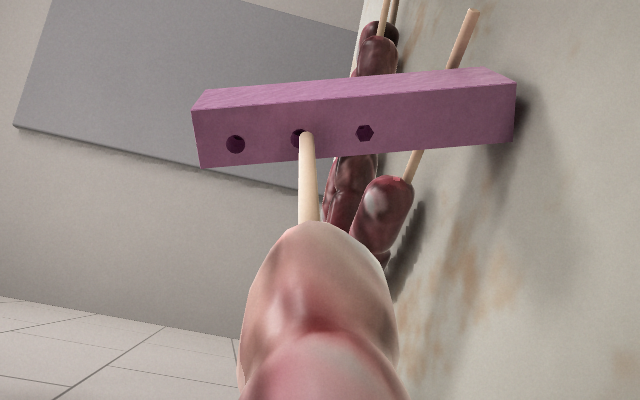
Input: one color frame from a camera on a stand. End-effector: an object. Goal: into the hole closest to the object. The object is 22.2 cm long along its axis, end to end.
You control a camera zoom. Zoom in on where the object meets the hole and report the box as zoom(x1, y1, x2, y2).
zoom(260, 80, 360, 180)
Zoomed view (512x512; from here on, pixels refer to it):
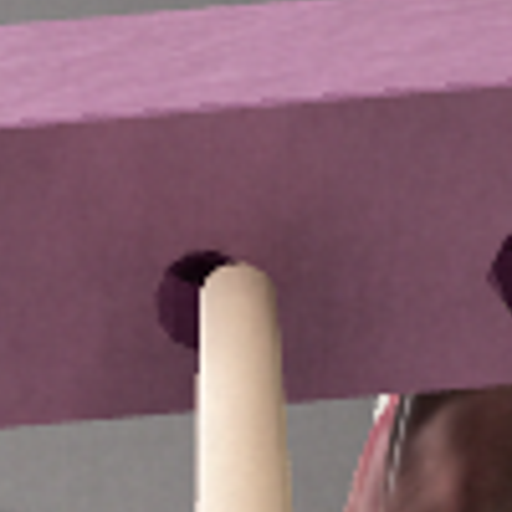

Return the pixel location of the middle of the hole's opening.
(205,301)

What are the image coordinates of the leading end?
(238,298)

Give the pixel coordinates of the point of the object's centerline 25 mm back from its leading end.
(245,450)

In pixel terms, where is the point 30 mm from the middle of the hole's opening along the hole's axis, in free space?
(214,495)

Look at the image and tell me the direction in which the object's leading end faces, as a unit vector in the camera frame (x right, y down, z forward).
[-0.04, -0.38, 0.92]

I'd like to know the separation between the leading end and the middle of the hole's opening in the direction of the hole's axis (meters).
0.0012 m

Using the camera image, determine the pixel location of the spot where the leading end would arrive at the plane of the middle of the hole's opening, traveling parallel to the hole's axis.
(237,292)

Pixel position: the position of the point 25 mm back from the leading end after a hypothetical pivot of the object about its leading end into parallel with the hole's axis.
(251,454)

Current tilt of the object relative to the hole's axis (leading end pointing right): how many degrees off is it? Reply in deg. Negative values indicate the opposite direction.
1

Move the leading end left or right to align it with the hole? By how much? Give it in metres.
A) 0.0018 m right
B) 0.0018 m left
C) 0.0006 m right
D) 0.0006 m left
B

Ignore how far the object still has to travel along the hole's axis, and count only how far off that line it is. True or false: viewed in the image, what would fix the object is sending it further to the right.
False
